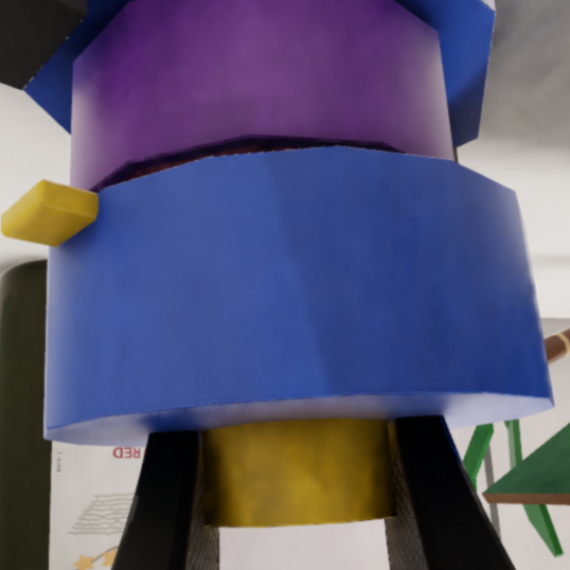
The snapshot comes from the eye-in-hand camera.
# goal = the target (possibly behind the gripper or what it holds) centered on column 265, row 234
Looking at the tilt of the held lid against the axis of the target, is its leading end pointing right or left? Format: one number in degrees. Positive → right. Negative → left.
-0.7

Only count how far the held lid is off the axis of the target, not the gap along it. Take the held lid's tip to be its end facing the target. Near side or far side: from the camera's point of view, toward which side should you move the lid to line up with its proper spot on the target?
Far side

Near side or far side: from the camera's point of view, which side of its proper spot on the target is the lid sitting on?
Near side

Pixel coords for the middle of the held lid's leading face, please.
(282, 258)

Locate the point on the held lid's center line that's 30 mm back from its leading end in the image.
(295, 452)

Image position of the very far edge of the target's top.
(270, 288)

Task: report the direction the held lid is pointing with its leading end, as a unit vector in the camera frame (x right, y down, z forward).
[-0.05, -0.97, 0.24]

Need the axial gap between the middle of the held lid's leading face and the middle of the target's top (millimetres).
5.6 mm

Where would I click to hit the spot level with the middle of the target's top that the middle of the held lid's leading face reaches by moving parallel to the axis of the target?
(280, 225)

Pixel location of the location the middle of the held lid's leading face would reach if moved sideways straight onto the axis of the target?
(267, 266)

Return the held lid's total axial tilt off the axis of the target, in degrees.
0.7°
